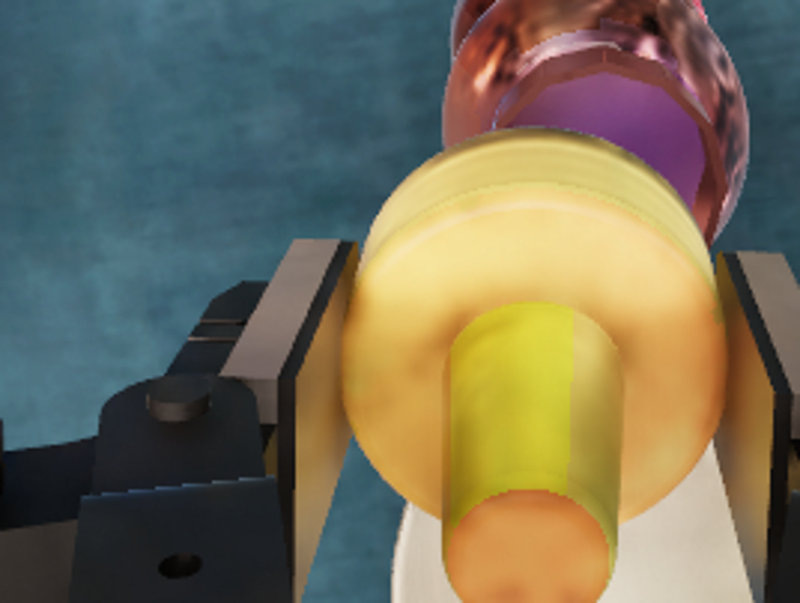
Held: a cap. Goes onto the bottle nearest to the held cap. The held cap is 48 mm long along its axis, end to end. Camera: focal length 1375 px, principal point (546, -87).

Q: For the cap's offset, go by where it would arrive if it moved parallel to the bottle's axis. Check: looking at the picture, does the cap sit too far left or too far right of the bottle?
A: Too far left
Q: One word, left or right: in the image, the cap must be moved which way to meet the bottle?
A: right
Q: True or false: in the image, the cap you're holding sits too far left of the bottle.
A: True
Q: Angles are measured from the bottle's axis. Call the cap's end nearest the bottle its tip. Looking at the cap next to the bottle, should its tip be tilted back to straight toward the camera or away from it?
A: Its tip should be tilted back away from the camera.
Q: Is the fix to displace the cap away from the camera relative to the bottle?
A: No
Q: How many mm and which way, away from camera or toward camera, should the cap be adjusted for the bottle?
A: 2.1 mm toward the camera.
